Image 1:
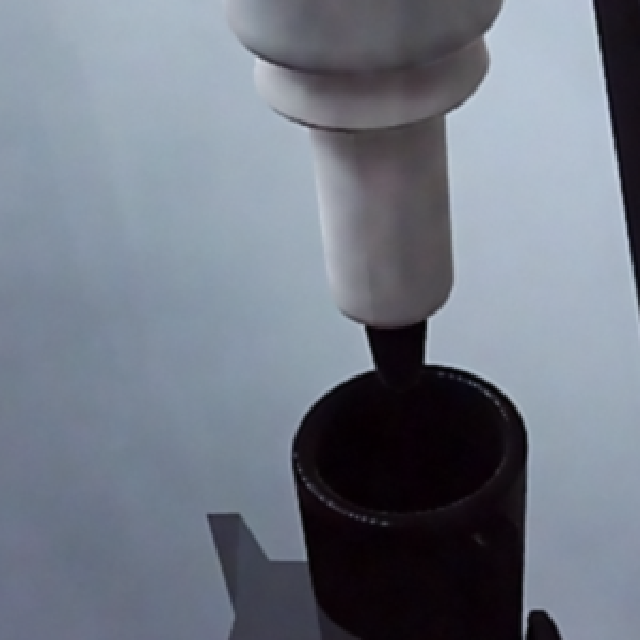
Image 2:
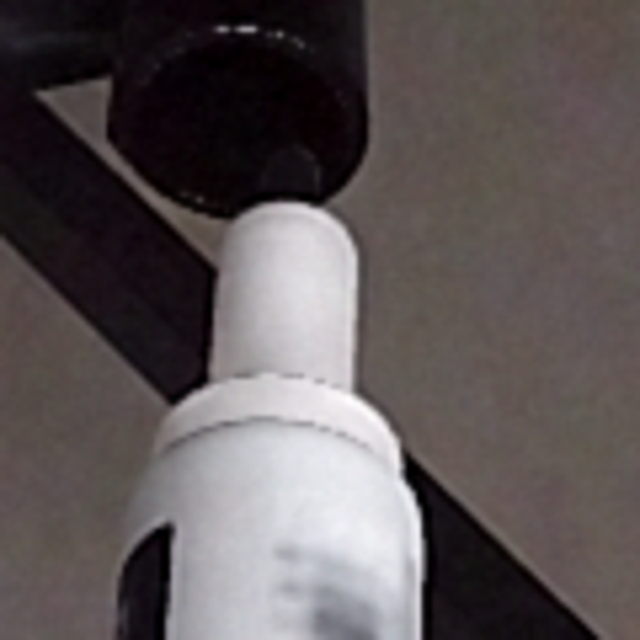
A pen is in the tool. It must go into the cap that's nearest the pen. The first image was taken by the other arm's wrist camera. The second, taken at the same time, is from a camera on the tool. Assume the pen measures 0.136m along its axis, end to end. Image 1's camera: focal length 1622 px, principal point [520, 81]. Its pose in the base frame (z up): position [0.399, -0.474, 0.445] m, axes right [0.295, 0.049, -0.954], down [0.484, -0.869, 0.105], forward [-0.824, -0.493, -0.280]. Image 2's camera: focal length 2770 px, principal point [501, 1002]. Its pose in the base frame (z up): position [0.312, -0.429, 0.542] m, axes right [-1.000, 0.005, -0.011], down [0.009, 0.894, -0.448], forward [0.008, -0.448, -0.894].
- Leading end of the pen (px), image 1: [401, 387]
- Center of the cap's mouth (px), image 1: [409, 438]
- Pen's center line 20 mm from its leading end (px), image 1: [376, 111]
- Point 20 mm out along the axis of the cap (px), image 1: [394, 162]
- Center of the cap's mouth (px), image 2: [240, 129]
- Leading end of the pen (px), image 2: [292, 153]
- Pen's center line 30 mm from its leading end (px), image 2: [272, 570]
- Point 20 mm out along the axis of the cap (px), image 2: [224, 402]
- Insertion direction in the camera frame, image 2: [0.00, -0.87, 0.50]
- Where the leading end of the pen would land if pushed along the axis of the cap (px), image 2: [293, 132]
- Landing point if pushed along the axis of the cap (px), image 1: [402, 406]

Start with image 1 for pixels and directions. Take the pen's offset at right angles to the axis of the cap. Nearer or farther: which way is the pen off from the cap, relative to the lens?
Farther

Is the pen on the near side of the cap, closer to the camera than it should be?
No

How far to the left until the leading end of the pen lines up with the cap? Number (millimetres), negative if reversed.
0

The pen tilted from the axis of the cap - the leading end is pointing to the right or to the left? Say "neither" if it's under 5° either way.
neither

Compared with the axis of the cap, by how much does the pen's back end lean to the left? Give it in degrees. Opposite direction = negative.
1

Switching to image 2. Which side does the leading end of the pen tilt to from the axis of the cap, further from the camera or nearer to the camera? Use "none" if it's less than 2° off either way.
none

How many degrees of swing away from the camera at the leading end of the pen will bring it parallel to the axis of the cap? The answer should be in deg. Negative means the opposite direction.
-1
